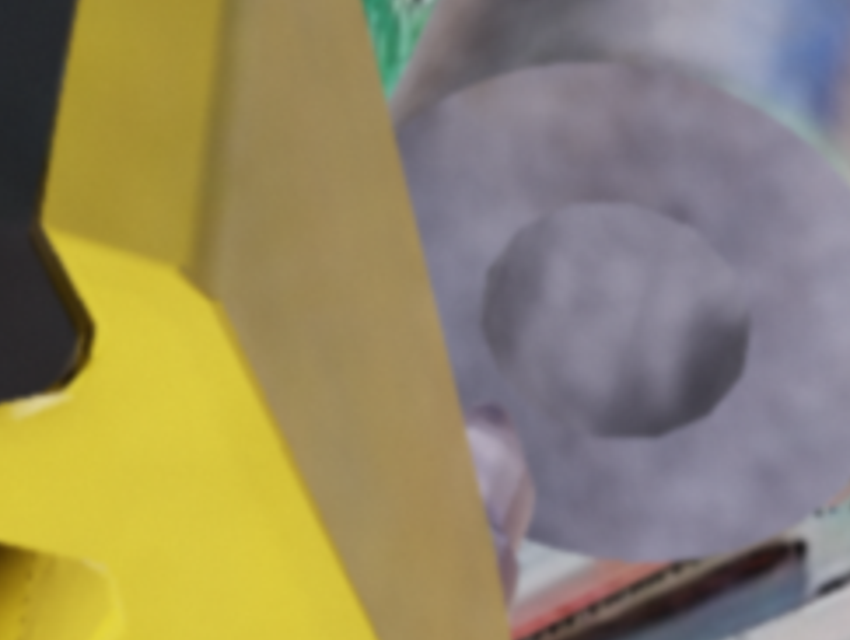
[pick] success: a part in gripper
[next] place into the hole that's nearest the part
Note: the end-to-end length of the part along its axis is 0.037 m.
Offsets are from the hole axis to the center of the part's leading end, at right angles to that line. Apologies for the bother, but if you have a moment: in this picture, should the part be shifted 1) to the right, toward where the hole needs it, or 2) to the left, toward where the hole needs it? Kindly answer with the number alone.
1

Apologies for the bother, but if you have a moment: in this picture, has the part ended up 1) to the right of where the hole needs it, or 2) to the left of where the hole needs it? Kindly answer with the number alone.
2

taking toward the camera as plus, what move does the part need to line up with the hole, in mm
+2.2 mm

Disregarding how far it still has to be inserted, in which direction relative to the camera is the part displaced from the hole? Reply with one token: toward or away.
away

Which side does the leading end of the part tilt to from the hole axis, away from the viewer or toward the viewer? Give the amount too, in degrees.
Away, 1°
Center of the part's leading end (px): (489, 420)
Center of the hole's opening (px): (614, 323)
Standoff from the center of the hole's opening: 6.8 mm
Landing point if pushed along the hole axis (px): (520, 334)
